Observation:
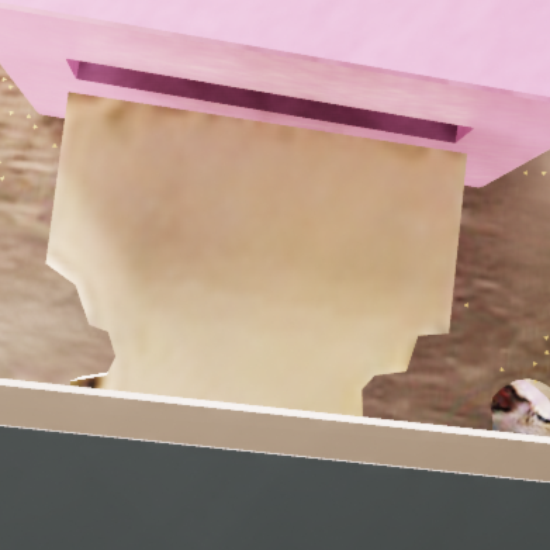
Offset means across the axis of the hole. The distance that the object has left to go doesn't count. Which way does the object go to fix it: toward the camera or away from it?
Away from the camera, 4.1 mm.
